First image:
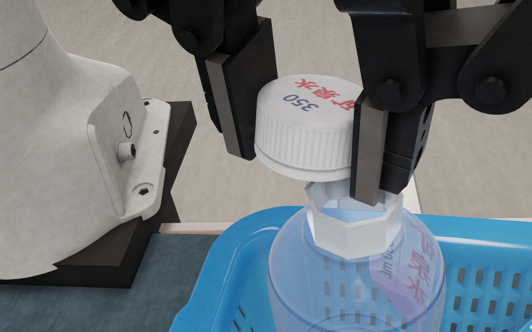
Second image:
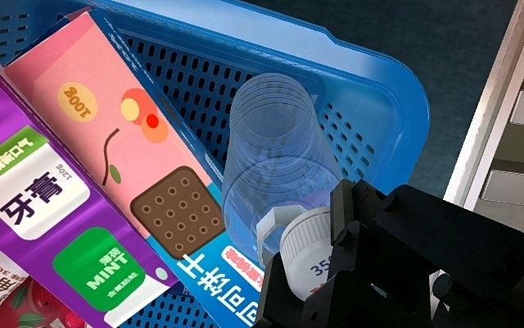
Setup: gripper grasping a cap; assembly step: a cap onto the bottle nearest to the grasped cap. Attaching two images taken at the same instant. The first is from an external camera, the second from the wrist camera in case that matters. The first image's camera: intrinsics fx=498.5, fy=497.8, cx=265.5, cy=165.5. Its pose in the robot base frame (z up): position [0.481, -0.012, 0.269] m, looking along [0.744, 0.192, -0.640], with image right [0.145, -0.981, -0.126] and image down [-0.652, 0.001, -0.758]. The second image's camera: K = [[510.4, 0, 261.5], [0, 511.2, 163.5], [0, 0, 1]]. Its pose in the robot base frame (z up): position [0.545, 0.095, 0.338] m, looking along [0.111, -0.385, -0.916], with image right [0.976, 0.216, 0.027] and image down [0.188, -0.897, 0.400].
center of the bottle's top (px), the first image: [352, 191]
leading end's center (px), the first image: [311, 149]
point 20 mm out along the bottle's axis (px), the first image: [351, 135]
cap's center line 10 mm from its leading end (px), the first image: [314, 119]
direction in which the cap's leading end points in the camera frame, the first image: [-0.05, 0.83, 0.55]
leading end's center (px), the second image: [324, 241]
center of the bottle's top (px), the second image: [291, 251]
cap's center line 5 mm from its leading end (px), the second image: [327, 250]
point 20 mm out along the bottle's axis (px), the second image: [296, 283]
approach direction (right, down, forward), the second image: [-0.03, -0.40, 0.92]
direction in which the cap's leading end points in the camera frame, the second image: [-0.13, -0.55, 0.82]
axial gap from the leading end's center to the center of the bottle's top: 8 mm
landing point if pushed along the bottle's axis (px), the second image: [321, 229]
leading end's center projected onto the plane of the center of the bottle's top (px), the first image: [313, 171]
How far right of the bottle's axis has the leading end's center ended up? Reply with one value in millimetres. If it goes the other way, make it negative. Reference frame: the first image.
-11
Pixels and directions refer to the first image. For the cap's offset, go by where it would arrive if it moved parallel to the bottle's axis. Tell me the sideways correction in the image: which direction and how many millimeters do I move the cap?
Right, 11 mm
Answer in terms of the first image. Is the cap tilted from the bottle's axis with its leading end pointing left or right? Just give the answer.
left
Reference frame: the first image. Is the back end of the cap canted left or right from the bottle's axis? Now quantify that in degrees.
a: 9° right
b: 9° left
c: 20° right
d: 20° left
a
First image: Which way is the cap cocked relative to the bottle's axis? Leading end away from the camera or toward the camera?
toward
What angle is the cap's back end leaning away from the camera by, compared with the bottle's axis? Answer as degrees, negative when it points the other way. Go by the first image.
+7
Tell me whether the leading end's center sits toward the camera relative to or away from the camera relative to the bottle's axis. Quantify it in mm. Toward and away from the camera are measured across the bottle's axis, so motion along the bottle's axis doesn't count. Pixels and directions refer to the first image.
away, 10 mm
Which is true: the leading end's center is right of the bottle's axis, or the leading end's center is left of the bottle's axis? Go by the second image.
right
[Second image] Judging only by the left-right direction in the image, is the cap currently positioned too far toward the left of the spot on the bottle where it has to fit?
No
